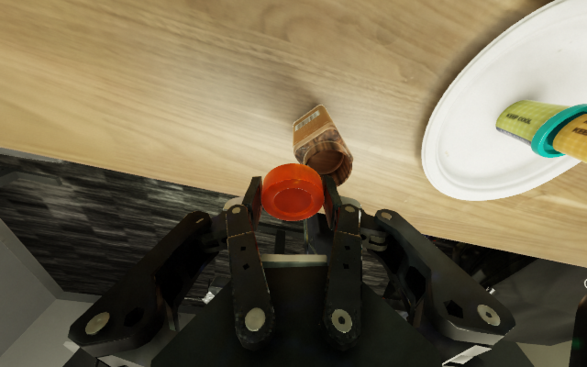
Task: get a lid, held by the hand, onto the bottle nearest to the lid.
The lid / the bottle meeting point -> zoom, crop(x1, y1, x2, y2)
crop(190, 100, 390, 300)
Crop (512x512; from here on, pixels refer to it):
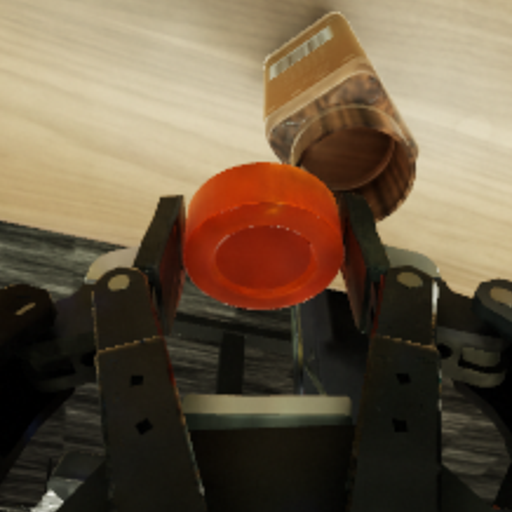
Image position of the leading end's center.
[262, 222]
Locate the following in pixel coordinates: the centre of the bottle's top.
[353, 179]
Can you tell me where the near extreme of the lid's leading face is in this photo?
[249, 162]
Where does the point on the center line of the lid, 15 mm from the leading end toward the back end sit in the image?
[263, 260]
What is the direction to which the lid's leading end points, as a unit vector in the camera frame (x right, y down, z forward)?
[-0.03, -0.68, 0.73]
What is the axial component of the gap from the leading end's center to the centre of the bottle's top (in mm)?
10.4 mm
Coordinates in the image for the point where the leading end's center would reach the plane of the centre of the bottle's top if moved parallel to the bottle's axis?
[262, 202]
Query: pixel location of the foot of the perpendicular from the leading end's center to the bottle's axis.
[359, 198]
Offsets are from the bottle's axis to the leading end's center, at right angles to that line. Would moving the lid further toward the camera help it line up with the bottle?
Yes
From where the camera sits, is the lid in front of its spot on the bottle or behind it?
behind
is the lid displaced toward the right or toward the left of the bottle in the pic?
toward the left
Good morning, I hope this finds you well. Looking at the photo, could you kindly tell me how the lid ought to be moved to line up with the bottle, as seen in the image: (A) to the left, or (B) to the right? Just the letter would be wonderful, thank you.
B
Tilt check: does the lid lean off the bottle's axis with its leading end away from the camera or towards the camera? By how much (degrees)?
Towards, 8 deg
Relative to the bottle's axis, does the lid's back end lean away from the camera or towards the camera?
Away
